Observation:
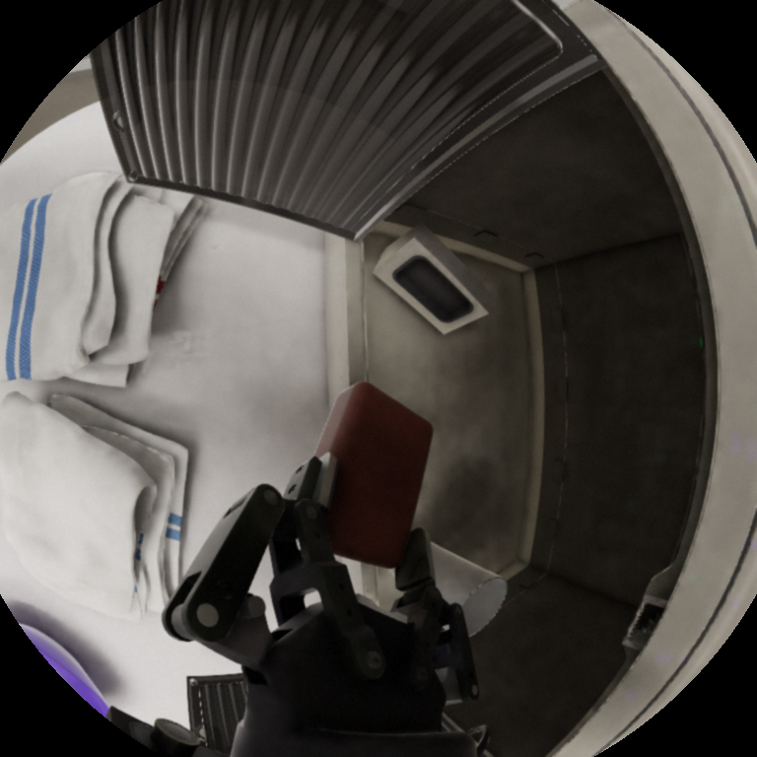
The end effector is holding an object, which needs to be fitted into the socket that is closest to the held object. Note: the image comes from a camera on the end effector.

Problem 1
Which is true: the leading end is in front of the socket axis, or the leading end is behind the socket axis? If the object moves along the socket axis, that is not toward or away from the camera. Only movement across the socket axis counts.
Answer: Behind

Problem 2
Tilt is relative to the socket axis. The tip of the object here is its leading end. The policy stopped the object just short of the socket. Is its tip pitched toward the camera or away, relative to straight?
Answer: Its tip is pitched away from the camera.

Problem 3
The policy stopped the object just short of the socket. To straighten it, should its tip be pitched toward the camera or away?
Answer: Its tip should be pitched toward the camera.

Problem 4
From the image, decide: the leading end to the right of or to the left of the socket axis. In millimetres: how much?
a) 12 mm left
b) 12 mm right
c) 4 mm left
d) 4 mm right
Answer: c

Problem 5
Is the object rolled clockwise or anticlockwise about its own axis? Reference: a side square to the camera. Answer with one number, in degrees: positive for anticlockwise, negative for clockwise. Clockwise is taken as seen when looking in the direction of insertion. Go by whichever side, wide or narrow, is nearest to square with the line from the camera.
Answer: -30

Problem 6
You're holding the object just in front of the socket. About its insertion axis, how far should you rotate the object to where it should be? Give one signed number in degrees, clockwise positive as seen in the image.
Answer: +2°

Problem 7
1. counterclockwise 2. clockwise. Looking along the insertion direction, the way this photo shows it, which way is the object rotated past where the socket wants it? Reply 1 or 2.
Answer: 1

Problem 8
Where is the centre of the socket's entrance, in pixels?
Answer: [433, 291]

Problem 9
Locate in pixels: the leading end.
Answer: [388, 406]

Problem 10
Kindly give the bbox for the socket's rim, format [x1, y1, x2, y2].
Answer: [392, 255, 474, 322]

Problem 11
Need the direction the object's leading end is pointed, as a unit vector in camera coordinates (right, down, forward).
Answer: [0.27, -0.80, 0.54]

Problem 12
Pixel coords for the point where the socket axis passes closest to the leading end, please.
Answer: [395, 405]

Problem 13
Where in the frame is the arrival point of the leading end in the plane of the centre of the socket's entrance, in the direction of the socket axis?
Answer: [427, 294]

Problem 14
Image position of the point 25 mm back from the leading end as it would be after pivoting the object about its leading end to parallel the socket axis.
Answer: [376, 440]
